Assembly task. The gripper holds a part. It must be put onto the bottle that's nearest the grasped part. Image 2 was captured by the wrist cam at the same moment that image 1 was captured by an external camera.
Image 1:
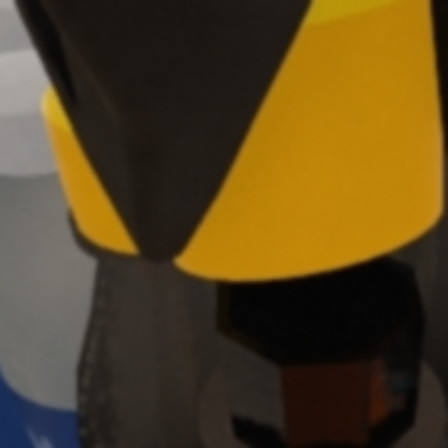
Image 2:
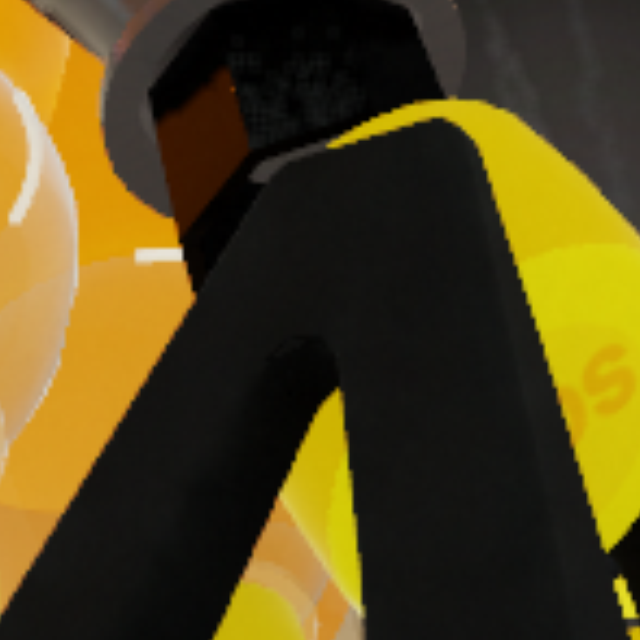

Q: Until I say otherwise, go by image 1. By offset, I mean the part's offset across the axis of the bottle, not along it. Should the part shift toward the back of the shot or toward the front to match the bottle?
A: Toward the front

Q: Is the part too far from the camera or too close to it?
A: Too far from the camera, by 3.2 mm.

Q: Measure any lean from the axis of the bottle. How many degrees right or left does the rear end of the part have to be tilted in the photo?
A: 8° right.

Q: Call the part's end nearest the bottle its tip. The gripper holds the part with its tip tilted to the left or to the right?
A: The tip is tilted to the right.

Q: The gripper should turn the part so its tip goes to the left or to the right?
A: So the tip goes to the left.

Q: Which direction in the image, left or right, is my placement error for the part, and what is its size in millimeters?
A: Left, 0.9 mm

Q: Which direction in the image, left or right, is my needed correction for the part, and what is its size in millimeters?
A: Right, 0.9 mm

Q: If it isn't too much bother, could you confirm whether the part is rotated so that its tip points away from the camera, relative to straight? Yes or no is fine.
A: No
